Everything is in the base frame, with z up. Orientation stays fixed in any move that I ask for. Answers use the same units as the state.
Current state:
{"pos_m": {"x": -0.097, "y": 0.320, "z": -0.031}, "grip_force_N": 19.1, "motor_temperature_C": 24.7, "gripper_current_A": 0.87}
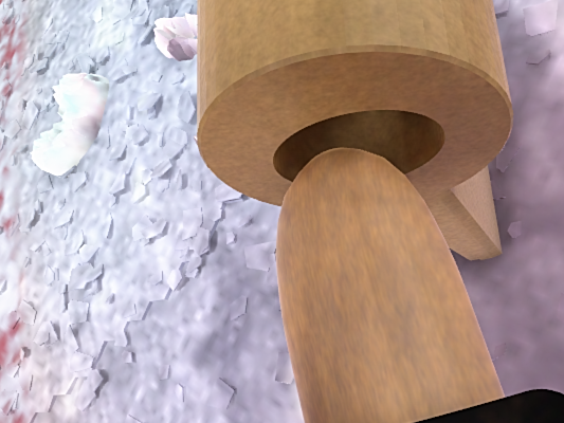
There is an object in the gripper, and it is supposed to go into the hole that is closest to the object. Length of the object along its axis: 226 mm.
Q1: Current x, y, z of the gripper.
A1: {"x": -0.097, "y": 0.320, "z": -0.031}
